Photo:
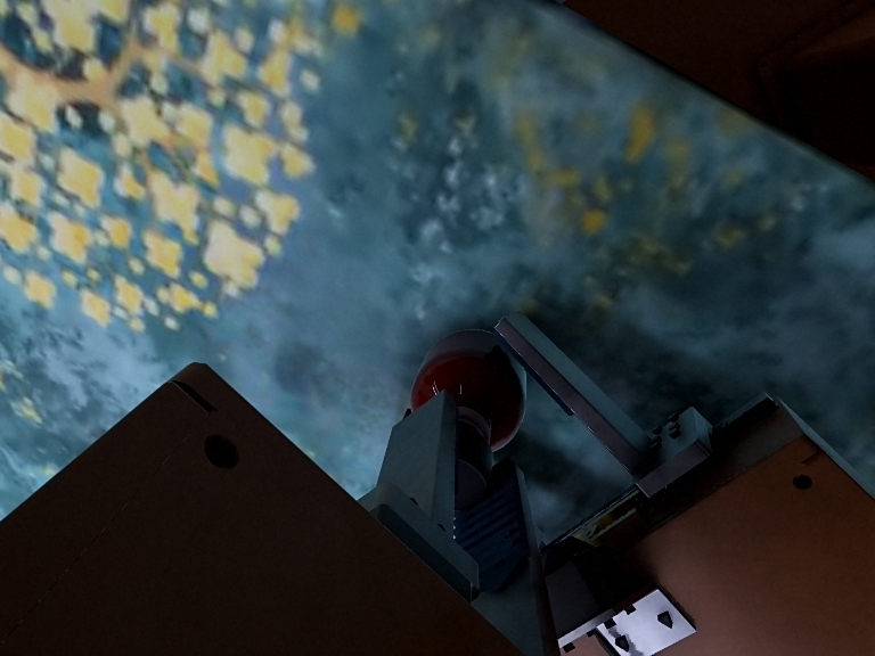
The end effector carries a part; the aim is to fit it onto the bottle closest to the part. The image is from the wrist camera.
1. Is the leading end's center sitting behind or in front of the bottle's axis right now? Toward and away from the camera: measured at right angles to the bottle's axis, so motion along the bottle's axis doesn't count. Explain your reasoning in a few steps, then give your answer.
Leading end at [454, 453], bottle at [457, 441]
Gap along the axis ≈ 4.3 mm
Pushed straight on, it lands at [456, 446]
Its miss has a component of 4.7 px away from the viewer
Scale that way ≈ 2.38 px/mm
Offset = 4.7 / 2.38 = 2.0 mm
Answer: behind
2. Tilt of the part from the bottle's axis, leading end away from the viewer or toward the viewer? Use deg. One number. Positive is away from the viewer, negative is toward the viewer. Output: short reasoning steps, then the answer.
Leading end at [454, 453]
10 mm back along its center line: [450, 475]
If it were straight, that would be at [450, 472]
The difference has a component of 2.5 px away from the viewer
At about 2.49 px/mm, that's 2.5 / 2.49 = 1.0 mm
Its back end leans asin(1.0 / 10) = 6° that way, so its leading end points toward the viewer
Answer: -6
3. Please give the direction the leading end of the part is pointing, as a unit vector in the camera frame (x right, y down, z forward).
[0.16, -0.46, 0.87]
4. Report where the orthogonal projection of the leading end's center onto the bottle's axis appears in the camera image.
[456, 449]
